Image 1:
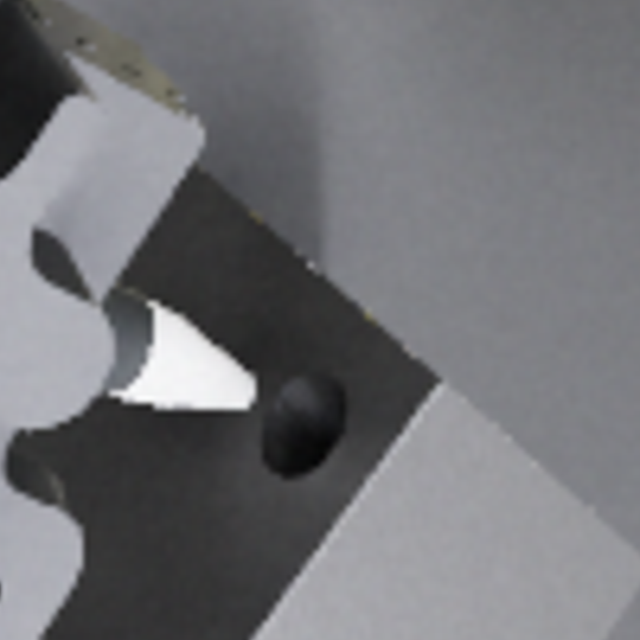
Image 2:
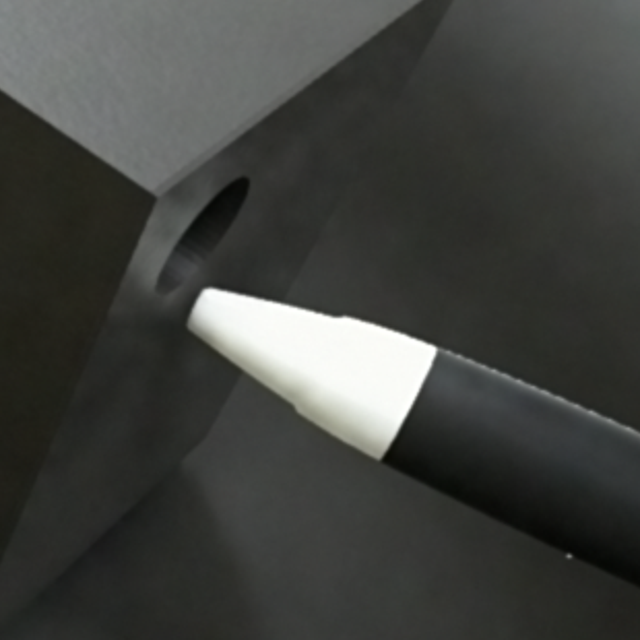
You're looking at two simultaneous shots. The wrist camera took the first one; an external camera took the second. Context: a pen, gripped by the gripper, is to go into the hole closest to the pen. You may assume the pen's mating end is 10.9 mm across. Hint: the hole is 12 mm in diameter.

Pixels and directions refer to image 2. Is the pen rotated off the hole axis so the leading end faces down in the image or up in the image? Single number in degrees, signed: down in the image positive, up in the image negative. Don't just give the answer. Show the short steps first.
Leading end at (195,307)
30 mm back along its center line: (556,472)
If it were straight, that would be at (517,538)
The difference has a component of 77.0 px up in the image
At about 13.06 px/mm, that's 77.0 / 13.06 = 5.9 mm
Its rear end leans asin(5.9 / 30) = 11° that way, so its leading end points down in the image
So: 11
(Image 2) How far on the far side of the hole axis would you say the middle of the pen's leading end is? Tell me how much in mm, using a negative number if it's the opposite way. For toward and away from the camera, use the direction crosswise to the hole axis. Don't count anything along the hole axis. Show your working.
Image 2: leading end at (195,307), hole at (202,237)
Image 1: leading end at (244,392), hole at (303,423)
Let g be the gap along the axis, d the offset away from image 2's camera, and s the offset downward in image 2
s ≈ 5.1 mm
In image 2 it looks 3.1 mm out along the axis: 0.97 g + 0.22 d = 3.1
In image 1 it looks 1.5 mm across the axis (down is positive): 0.66 d - 0.75 s = 1.5
Solving: g = 1.4 mm, d = 8.1 mm
So: 8.1
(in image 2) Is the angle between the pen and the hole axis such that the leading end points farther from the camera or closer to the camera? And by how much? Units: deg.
6° closer
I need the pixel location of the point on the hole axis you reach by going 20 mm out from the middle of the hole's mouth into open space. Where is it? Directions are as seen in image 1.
(186,326)
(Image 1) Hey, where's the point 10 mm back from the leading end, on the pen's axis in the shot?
(180,366)
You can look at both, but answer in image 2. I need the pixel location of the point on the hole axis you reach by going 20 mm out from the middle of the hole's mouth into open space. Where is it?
(423,389)
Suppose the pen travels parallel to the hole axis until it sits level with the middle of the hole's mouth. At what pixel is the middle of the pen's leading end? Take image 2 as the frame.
(182,298)
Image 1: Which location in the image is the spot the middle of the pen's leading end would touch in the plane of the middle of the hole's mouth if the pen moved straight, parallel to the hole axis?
(251,398)
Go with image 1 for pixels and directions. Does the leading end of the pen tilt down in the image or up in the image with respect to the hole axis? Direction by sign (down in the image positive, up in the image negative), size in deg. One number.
-13
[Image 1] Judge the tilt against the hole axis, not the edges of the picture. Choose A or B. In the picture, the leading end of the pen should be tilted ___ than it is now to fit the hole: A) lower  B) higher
A
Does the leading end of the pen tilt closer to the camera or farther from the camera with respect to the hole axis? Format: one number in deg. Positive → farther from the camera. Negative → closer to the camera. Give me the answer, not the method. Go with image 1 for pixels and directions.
3
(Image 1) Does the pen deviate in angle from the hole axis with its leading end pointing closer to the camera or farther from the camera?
Farther
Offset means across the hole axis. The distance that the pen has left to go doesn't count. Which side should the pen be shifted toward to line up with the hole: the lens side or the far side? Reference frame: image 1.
the lens side
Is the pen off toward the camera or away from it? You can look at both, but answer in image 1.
away
